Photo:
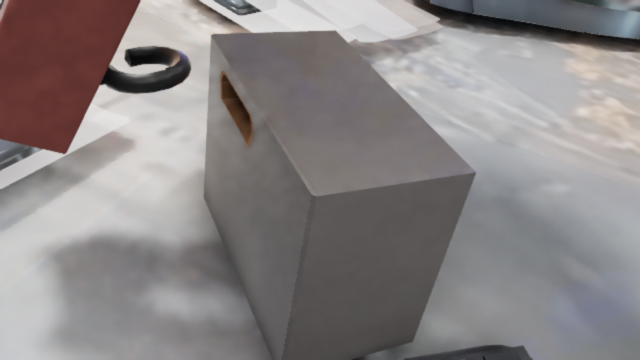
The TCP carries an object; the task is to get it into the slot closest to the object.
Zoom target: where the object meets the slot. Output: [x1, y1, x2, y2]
[80, 0, 290, 210]
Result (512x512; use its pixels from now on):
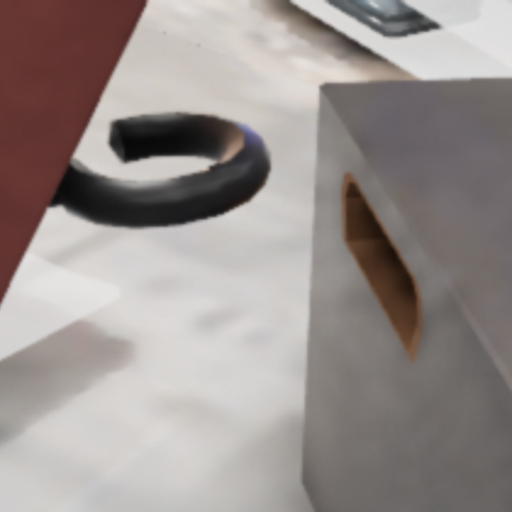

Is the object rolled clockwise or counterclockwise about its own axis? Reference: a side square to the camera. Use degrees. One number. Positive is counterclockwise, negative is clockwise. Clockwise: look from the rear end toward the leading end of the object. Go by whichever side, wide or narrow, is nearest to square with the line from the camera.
-23

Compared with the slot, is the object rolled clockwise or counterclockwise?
counterclockwise

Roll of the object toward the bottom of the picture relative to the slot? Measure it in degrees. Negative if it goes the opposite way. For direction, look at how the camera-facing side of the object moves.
-5

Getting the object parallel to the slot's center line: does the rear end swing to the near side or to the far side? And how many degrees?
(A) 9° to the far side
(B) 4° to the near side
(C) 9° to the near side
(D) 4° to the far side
B

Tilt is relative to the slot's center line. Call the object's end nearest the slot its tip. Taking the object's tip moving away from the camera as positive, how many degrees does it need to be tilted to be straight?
4°

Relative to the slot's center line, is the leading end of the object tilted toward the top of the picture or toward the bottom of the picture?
up

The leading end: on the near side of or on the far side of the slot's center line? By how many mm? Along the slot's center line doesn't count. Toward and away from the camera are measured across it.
far side, 9 mm

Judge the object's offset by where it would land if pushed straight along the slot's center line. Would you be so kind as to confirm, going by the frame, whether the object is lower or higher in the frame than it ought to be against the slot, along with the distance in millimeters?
Higher, 11 mm

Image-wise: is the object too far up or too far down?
Too far up
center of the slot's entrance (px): (378, 261)
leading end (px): (269, 151)
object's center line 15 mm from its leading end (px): (106, 176)
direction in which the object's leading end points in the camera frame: [0.92, -0.21, 0.33]
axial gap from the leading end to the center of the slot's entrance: 7 mm
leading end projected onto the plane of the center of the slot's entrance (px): (340, 147)
